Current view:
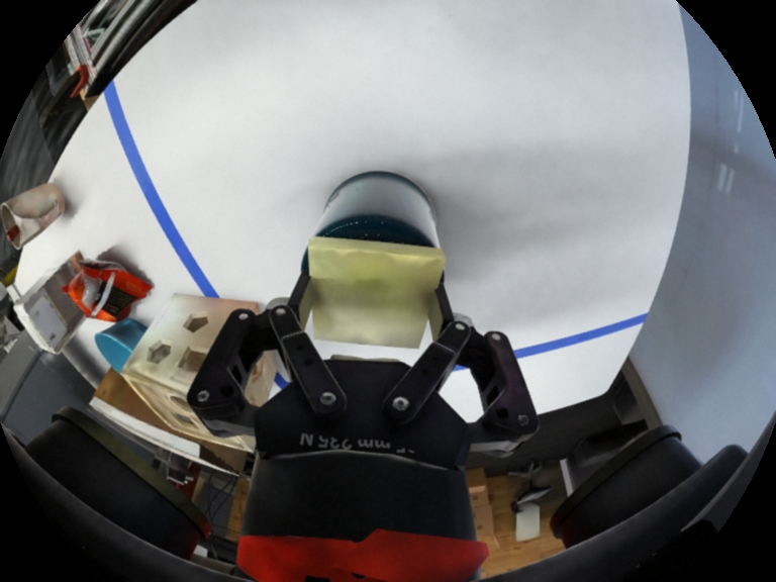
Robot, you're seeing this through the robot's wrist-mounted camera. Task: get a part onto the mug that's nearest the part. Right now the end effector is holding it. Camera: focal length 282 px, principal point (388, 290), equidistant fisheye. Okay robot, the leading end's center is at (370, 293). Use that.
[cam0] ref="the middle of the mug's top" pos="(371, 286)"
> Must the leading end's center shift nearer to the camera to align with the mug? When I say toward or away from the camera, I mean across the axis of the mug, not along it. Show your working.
Leading end at (370, 293), mug at (371, 286)
Gap along the axis ≈ 2.5 mm
Pushed straight on, it lands at (370, 291)
Its miss has a component of 5.3 px further from the camera
Scale that way ≈ 1.2 px/mm
Offset = 5.3 / 1.2 = 4.4 mm
=> yes
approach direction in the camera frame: [0.03, -0.62, 0.78]
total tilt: 0°
